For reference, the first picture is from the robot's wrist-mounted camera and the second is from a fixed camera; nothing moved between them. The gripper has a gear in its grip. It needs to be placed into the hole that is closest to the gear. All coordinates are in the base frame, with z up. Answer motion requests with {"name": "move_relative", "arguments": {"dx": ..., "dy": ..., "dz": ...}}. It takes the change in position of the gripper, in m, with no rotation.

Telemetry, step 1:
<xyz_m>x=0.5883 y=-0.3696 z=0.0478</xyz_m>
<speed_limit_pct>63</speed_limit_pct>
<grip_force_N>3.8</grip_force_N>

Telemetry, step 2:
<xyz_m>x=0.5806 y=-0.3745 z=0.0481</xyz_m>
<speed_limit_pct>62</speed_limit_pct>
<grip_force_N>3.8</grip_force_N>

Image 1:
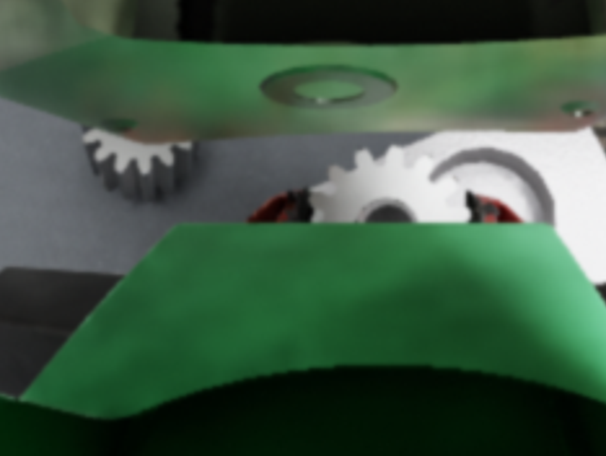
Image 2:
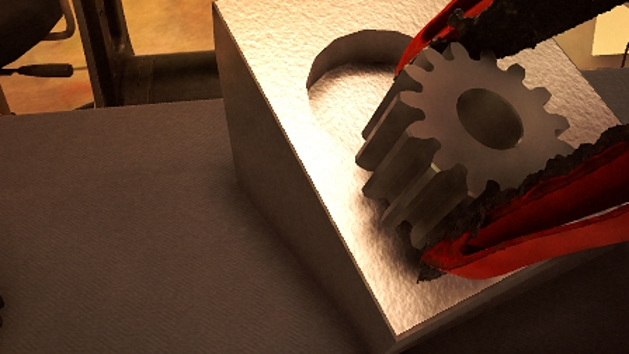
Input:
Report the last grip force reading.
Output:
3.8 N
